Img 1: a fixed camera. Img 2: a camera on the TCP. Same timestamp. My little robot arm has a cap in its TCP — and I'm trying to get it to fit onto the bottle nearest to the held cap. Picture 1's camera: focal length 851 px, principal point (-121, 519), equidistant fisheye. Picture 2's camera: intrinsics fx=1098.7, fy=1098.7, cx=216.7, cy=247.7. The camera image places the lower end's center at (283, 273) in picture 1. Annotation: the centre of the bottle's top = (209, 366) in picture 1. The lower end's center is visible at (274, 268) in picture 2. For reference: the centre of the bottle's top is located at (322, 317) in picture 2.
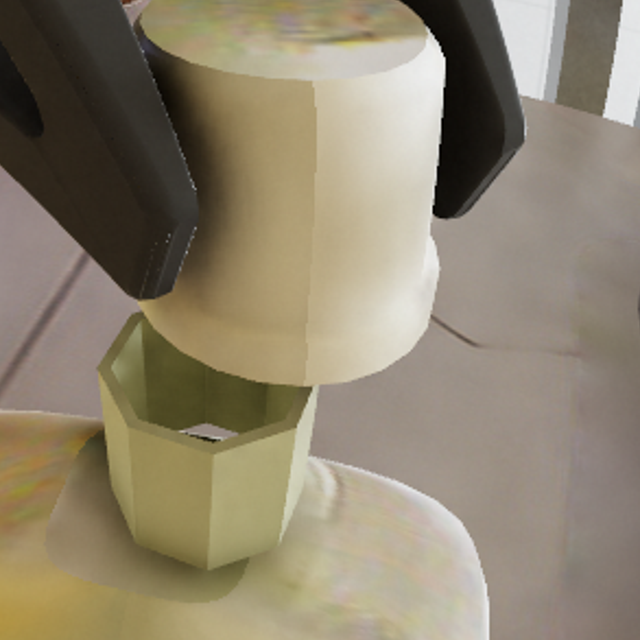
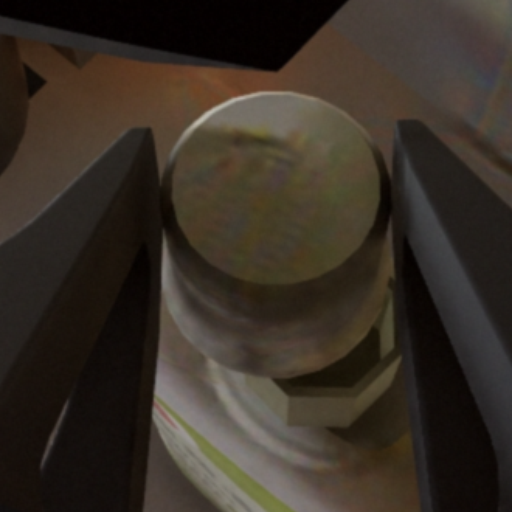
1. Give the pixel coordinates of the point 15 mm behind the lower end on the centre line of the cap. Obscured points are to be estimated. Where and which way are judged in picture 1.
(286, 139)

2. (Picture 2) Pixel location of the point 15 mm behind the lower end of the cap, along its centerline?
(274, 225)

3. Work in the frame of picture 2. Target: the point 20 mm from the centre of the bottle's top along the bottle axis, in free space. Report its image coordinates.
(328, 272)

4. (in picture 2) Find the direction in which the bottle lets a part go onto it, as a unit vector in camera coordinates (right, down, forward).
[0.05, 0.34, 0.94]

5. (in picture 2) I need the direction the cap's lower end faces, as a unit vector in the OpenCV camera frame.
[0.04, 0.36, 0.93]

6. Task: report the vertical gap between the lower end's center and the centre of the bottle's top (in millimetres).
12.7

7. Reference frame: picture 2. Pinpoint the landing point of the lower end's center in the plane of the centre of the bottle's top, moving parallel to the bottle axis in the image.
(274, 297)

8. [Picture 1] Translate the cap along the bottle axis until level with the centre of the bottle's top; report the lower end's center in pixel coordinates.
(277, 367)

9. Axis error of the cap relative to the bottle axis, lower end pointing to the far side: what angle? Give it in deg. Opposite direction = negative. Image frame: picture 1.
+1

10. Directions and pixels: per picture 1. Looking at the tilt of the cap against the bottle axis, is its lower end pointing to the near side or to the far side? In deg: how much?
1° to the far side

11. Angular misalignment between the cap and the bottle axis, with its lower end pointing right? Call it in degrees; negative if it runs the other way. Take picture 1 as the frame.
0

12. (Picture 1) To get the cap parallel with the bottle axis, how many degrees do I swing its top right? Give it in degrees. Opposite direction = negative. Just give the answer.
0
